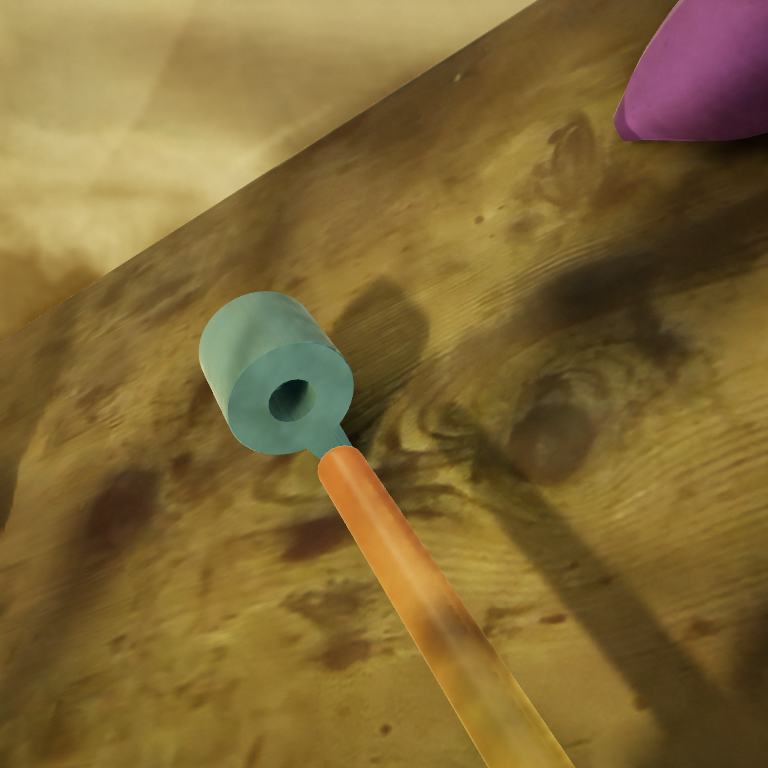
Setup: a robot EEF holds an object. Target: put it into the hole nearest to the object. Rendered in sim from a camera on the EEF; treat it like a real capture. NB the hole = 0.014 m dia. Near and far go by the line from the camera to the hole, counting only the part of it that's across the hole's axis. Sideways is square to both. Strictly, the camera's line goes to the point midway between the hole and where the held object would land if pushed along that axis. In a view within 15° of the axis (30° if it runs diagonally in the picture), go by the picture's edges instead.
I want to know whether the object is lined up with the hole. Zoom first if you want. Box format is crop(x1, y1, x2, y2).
crop(190, 300, 450, 560)
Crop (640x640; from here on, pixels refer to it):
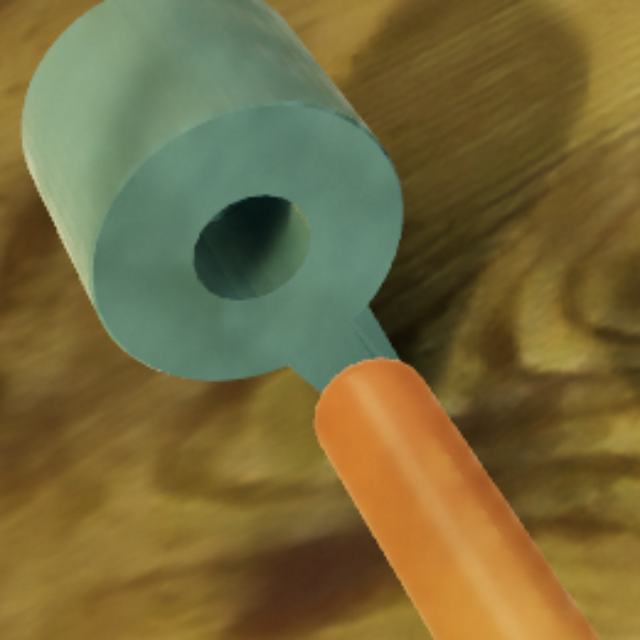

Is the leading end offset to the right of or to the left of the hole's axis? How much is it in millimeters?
1.6 mm right

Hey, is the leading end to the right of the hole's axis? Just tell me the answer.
yes

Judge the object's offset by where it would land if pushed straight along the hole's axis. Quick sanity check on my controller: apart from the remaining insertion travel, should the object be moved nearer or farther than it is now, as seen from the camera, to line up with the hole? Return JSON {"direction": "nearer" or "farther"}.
{"direction": "farther"}

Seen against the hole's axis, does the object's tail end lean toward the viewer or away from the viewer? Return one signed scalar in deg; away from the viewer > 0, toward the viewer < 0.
1

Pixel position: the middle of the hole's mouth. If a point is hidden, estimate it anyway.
[252, 248]

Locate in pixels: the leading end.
[361, 395]

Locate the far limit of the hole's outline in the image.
[278, 288]

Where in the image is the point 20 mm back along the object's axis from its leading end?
[443, 524]

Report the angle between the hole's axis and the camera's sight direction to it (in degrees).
39

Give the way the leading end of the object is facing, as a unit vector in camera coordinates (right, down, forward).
[-0.42, -0.52, 0.74]

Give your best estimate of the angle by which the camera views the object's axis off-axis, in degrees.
45

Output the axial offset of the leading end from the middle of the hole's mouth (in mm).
32.4

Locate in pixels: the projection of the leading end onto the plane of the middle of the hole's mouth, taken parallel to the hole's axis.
[255, 226]
